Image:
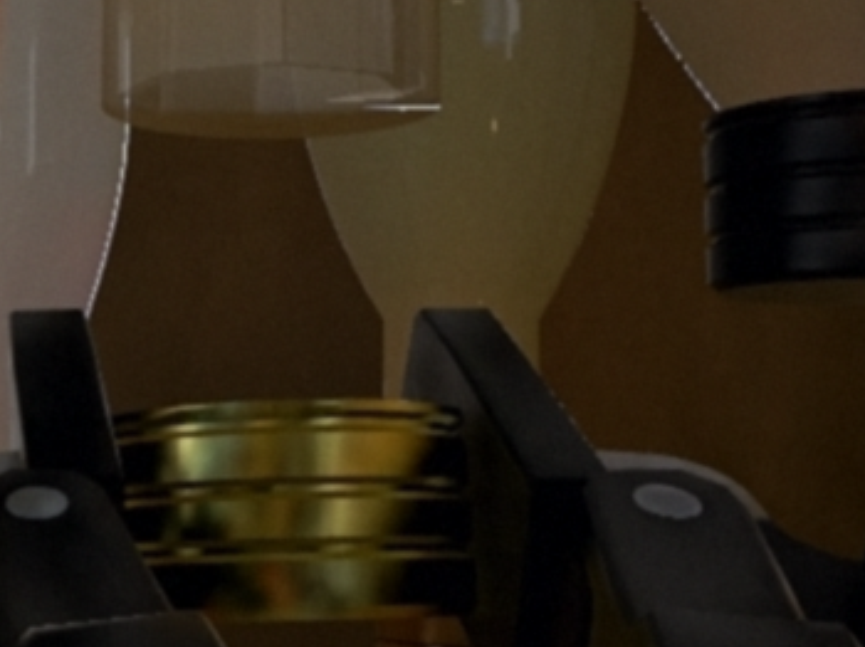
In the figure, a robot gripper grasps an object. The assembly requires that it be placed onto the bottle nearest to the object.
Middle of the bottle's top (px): (268, 107)
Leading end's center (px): (269, 419)
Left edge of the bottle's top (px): (100, 109)
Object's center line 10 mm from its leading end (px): (275, 530)
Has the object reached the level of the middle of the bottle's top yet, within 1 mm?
No
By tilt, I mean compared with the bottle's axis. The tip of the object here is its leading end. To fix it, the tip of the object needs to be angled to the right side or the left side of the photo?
It needs to be angled to the right side.
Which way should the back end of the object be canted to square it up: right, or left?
It should be canted left.
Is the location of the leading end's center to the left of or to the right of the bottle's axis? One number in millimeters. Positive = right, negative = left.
0.2
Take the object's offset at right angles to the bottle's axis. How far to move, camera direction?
4.9 mm away from the camera.
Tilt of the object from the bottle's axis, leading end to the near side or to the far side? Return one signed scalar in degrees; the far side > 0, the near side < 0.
3.9
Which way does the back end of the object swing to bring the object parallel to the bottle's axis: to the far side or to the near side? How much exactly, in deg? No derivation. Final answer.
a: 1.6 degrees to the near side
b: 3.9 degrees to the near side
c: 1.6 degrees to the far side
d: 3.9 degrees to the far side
d
